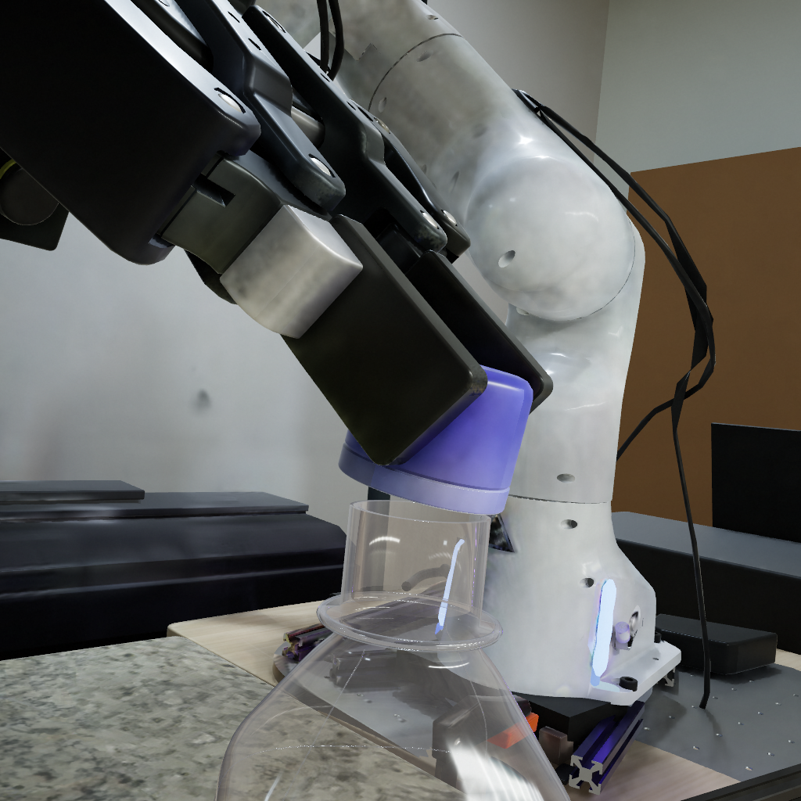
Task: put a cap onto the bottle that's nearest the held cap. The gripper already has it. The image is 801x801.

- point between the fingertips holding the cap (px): [477, 427]
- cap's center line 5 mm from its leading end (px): [427, 459]
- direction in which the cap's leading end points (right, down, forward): [-0.26, 0.96, 0.09]

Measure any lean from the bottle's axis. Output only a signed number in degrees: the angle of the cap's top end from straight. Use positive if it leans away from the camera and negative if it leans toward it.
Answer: -5

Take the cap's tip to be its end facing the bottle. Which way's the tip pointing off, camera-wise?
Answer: Away from the camera.
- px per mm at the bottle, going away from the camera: 0.8

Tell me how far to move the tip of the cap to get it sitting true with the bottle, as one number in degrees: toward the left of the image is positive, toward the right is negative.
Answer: -9°

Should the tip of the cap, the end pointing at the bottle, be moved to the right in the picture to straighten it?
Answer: Yes
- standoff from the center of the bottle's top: 4.3 mm
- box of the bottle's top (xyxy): [349, 499, 491, 523]
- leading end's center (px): [420, 486]
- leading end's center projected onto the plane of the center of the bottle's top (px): [418, 510]
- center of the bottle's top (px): [420, 511]
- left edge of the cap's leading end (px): [338, 464]
